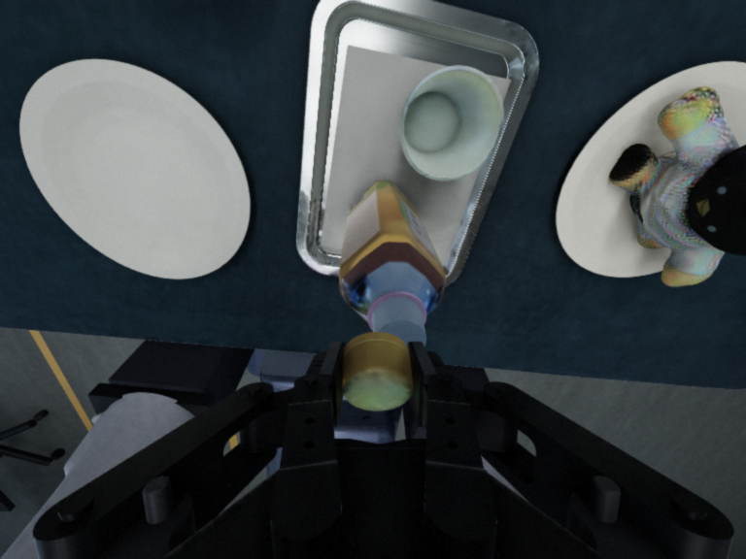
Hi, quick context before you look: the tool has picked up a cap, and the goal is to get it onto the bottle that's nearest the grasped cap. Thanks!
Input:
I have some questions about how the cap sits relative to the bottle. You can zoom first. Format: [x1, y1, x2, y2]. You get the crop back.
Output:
[270, 270, 450, 450]
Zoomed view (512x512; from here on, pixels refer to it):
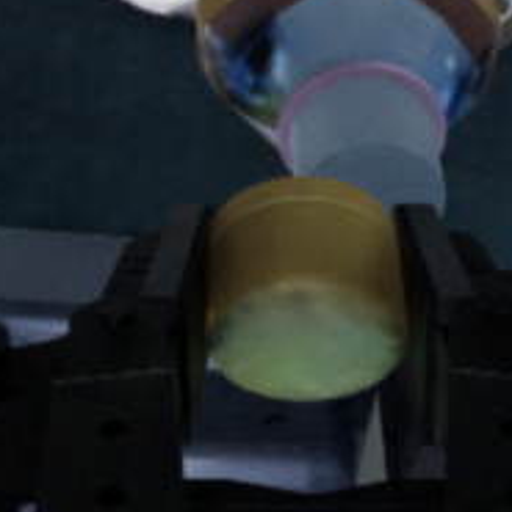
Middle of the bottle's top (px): [371, 202]
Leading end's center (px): [302, 240]
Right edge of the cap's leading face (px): [395, 234]
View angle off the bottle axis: 41.9°
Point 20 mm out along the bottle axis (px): [381, 285]
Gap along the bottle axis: 8.9 mm
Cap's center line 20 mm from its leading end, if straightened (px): [305, 333]
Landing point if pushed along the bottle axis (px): [302, 205]
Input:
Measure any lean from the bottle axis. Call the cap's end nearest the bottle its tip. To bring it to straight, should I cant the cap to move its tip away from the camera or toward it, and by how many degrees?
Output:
Tip away from the camera, 5.2°
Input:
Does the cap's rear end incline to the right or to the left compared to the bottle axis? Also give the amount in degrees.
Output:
Left, 0.4°
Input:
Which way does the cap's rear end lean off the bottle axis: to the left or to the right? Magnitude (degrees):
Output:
Left, 0.4°
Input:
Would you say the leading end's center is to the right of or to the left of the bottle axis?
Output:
Left
